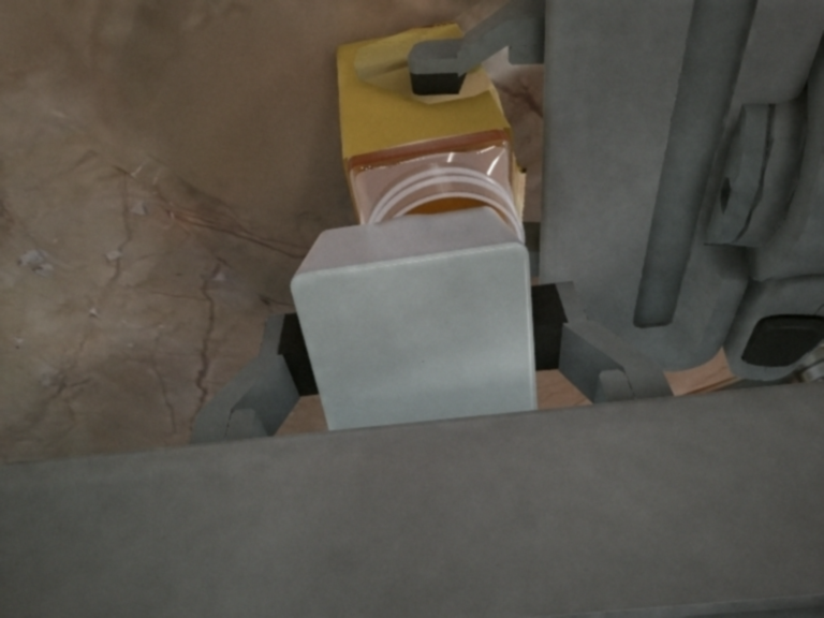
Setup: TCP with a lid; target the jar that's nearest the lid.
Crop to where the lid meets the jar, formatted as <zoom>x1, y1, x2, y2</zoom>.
<zoom>260, 100, 600, 440</zoom>
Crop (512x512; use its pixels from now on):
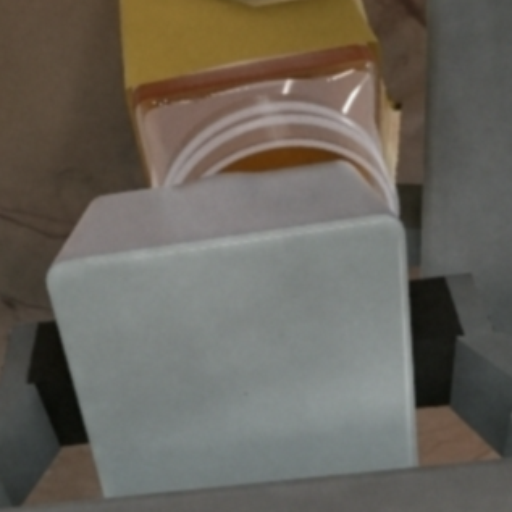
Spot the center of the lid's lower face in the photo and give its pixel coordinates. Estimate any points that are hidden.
[238, 300]
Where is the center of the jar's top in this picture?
[283, 242]
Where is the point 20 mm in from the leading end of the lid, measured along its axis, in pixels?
[242, 349]
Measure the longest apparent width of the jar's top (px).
234
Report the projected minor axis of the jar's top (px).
181
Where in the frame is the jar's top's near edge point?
[264, 143]
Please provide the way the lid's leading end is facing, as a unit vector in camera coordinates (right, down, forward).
[-0.03, -0.46, 0.89]
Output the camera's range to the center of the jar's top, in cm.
17.6 cm
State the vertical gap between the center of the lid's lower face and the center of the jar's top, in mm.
12.1
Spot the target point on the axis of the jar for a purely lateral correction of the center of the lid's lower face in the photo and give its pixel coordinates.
[293, 280]
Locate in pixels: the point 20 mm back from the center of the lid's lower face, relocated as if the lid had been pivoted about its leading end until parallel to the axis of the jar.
[252, 373]
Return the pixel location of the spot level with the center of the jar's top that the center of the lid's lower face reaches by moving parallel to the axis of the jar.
[231, 261]
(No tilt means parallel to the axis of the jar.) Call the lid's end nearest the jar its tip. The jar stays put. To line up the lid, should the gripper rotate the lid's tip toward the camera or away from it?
Rotate the tip 17° toward the camera.
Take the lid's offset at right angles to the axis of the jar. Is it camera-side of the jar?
No.
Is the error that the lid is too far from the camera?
Yes
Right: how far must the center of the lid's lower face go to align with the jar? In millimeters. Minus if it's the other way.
11.5
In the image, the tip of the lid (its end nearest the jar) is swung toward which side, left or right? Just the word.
right
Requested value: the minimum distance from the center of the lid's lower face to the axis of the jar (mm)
11.7
